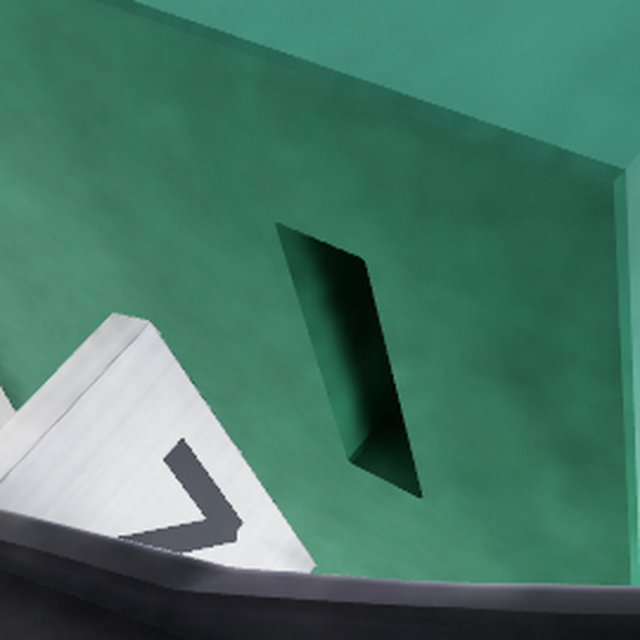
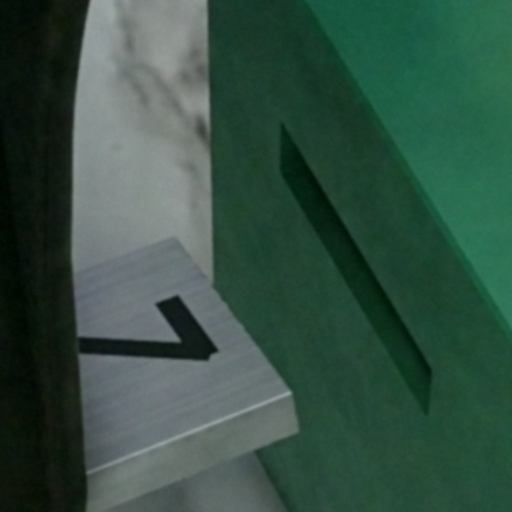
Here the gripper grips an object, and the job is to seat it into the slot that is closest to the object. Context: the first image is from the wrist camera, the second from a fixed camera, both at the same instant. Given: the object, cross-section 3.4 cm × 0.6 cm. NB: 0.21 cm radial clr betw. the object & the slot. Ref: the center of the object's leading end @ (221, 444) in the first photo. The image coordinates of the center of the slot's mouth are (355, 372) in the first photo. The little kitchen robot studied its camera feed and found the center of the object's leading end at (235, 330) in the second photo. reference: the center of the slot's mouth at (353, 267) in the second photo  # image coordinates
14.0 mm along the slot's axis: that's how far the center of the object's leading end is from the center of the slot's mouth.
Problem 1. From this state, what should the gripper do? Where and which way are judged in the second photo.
Roll the object 19° clockwise, as seen from its tail end. Shift the object 1.9 mm up in the image and 5.5 mm closer to the camera. Then guide it straight in.
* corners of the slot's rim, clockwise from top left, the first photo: (274, 221), (364, 259), (423, 500), (348, 462)
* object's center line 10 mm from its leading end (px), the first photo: (154, 519)
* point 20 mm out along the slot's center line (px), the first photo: (230, 522)
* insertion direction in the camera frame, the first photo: [0.61, -0.72, 0.34]
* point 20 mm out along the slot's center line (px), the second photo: (190, 329)
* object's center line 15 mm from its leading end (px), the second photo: (111, 378)
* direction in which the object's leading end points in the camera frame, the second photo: [0.86, -0.35, 0.37]
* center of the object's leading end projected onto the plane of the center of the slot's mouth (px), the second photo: (347, 287)
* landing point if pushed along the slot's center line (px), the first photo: (307, 343)
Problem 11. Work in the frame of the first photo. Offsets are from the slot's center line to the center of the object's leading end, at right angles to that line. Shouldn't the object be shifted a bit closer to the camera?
Yes
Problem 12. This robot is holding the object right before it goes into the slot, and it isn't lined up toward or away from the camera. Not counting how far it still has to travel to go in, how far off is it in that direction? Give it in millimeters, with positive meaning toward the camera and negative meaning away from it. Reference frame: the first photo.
-2.0 mm
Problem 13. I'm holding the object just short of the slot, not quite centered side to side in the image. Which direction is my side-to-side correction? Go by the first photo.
Rightward.
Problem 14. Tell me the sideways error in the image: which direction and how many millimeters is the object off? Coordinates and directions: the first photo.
Left, 5.4 mm
